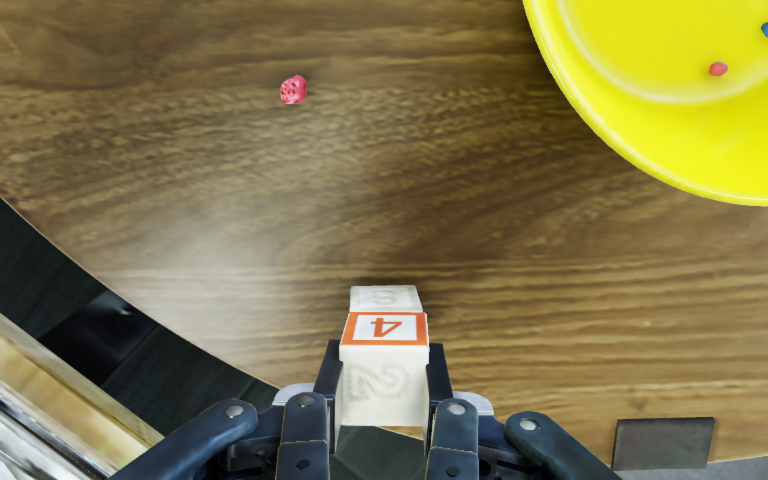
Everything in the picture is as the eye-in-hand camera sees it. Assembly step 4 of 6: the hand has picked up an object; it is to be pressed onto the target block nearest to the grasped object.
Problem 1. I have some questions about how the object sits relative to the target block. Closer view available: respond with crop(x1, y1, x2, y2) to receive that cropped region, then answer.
crop(310, 280, 440, 410)
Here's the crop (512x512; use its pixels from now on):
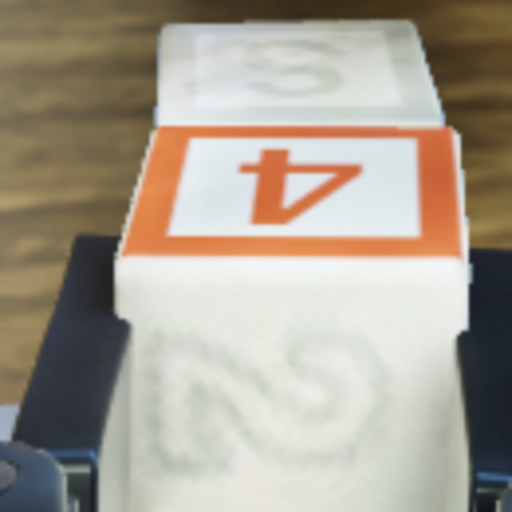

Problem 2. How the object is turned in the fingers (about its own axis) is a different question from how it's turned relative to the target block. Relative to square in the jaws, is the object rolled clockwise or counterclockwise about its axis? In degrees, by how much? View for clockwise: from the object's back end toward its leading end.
counterclockwise, 2°

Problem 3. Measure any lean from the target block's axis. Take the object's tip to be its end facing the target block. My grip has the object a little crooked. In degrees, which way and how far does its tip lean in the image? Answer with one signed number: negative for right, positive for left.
-5°

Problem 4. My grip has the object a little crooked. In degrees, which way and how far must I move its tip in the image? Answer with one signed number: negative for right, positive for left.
5°

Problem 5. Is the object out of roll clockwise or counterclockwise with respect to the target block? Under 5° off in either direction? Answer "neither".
neither
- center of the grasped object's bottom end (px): [303, 266]
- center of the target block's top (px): [301, 258]
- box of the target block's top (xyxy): [153, 119, 447, 393]
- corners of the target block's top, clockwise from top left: [153, 125], [447, 119], [443, 386], [158, 393]
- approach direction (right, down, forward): [-0.05, -0.23, 0.97]
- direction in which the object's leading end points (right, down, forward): [0.04, -0.24, 0.97]
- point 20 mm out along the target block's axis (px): [313, 353]
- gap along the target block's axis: 2.4 mm
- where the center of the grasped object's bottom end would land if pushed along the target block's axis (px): [302, 255]
